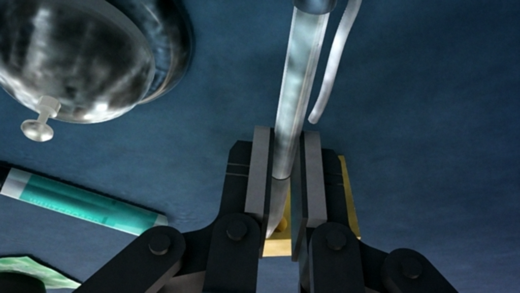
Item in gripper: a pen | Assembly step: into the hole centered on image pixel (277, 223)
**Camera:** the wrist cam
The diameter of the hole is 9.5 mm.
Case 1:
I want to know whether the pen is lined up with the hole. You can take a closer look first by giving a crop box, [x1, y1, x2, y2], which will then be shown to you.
[210, 190, 310, 290]
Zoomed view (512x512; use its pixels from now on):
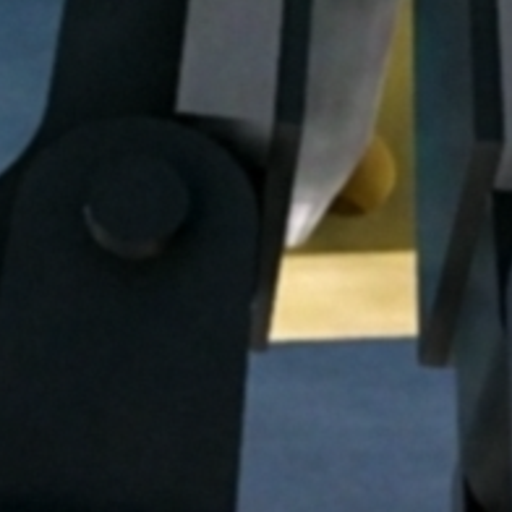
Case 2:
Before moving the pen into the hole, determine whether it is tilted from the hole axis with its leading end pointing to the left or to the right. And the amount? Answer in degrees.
0°
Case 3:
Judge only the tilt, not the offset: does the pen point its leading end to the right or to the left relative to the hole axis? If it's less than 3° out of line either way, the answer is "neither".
neither
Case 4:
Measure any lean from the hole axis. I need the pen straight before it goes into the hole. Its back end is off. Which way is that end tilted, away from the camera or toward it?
Away from the camera.
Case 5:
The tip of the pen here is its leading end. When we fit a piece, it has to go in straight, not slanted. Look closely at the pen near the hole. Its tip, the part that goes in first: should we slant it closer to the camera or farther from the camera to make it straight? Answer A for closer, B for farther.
B
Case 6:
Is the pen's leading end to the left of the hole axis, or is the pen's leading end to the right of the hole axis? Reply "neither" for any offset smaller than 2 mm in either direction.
Left
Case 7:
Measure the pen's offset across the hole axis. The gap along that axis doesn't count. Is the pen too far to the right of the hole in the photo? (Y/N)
N
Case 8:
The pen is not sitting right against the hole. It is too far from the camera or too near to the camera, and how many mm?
Too near to the camera, by 8.4 mm.
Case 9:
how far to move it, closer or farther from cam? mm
farther, 8.4 mm
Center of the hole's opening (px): [343, 168]
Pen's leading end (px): [291, 231]
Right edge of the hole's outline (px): [394, 181]
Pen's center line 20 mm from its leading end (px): [312, 127]
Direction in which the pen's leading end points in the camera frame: [-0.07, 0.59, 0.80]
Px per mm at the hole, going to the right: 10.9
